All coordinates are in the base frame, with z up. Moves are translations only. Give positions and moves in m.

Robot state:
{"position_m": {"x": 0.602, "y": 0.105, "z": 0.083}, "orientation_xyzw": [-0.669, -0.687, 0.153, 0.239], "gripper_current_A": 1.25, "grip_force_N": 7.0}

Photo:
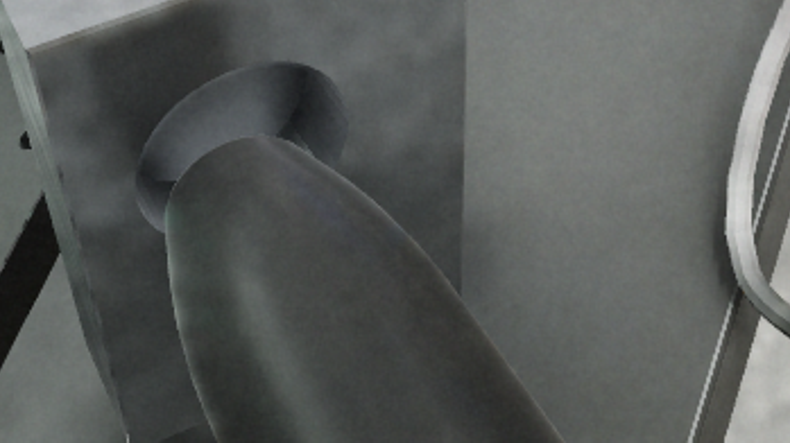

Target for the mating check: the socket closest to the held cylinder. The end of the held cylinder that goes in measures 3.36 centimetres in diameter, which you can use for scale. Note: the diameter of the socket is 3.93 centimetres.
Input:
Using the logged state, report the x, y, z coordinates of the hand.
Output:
{"x": 0.602, "y": 0.105, "z": 0.083}
